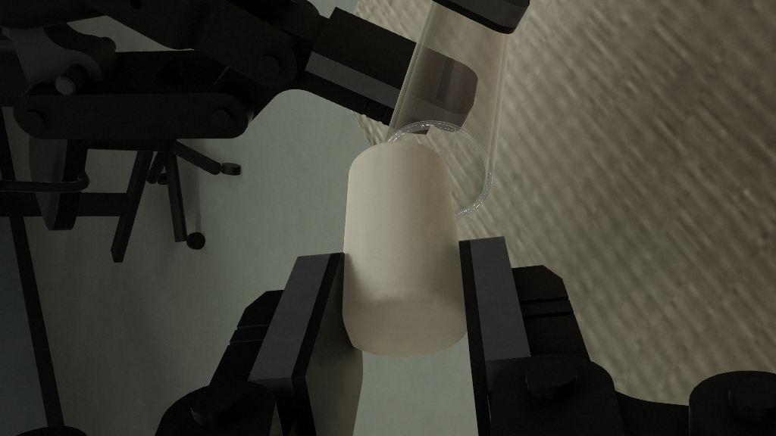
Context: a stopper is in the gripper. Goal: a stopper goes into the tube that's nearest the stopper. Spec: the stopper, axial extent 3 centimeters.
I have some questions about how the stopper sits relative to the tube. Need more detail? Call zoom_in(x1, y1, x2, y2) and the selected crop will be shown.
zoom_in(220, 30, 570, 380)
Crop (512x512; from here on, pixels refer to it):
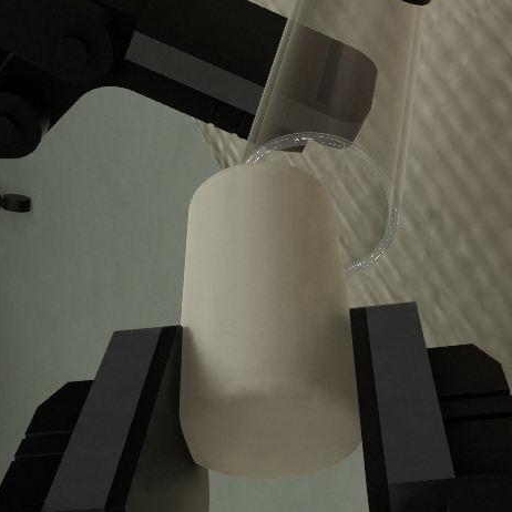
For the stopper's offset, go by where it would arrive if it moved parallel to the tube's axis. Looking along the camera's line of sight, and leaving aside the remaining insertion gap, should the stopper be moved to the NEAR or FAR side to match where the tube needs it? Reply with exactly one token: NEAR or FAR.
FAR
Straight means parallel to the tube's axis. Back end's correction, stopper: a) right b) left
b
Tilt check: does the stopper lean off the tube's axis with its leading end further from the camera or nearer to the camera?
nearer
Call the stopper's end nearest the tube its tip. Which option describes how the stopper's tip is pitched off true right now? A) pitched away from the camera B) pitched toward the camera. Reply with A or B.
B
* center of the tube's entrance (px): (313, 212)
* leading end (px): (261, 204)
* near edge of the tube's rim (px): (331, 149)
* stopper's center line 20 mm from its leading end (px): (267, 354)
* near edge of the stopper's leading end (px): (277, 157)
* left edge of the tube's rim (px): (239, 193)
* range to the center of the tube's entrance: 14.7 cm
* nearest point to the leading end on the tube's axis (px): (308, 233)
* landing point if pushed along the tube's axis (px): (267, 184)
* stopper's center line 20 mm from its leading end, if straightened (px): (229, 309)
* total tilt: 21°
